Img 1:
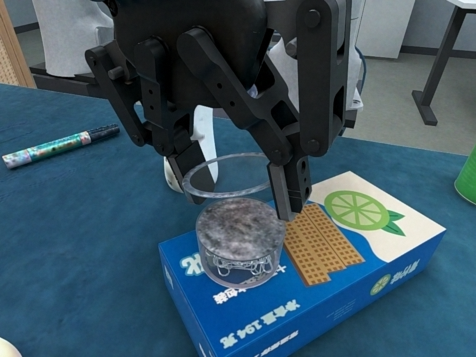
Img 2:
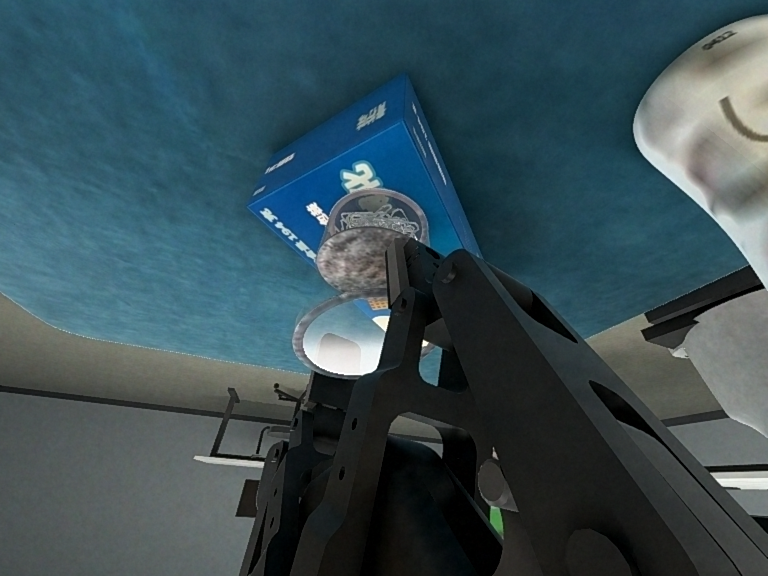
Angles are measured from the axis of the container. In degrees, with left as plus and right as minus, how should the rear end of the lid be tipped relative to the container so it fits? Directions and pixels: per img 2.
+11°

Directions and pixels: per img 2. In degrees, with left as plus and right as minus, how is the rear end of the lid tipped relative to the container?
-11°

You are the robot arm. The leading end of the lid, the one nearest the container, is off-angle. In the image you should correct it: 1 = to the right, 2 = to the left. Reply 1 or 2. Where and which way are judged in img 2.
1

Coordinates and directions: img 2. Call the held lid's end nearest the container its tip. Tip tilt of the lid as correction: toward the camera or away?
As correction, the tip should be tilted 11° toward the camera.

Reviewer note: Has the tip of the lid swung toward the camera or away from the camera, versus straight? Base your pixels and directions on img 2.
The tip has swung 11° away from the camera.

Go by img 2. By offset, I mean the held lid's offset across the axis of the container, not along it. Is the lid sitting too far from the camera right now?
No

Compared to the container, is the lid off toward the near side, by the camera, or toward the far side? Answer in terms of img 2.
Toward the near side, 4 mm.

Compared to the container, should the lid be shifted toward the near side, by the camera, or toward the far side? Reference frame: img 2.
Toward the far side, 4 mm.
